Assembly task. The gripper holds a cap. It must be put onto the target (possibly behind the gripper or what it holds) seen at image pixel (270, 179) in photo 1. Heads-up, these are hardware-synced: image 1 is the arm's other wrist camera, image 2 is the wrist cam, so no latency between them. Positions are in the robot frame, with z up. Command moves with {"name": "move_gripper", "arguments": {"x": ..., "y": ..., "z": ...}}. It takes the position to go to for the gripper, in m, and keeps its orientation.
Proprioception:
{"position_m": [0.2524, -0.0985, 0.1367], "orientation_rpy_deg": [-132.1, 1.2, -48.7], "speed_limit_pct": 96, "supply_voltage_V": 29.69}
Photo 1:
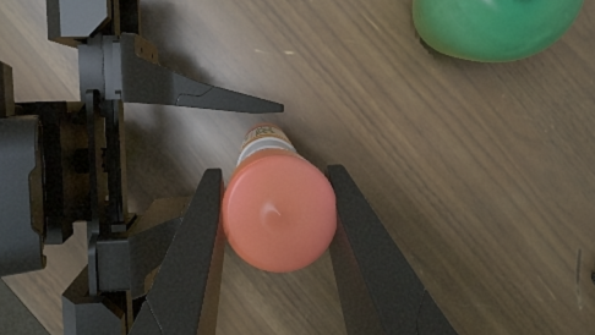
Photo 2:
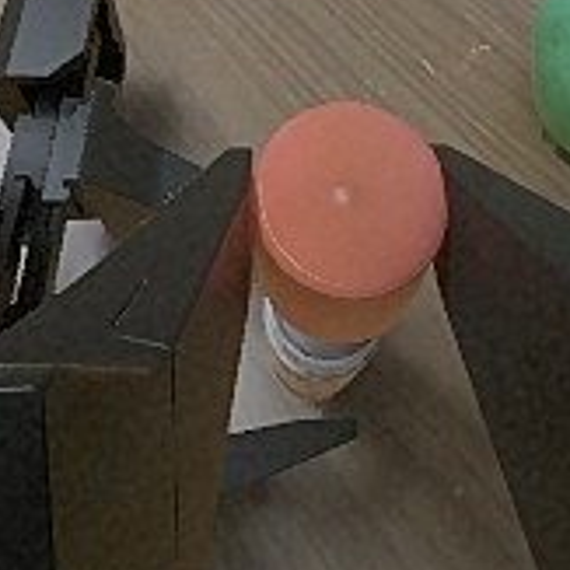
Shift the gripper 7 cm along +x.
{"name": "move_gripper", "arguments": {"x": 0.3224, "y": -0.0985, "z": 0.1367}}
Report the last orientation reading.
[-132.1, 1.2, -48.7]
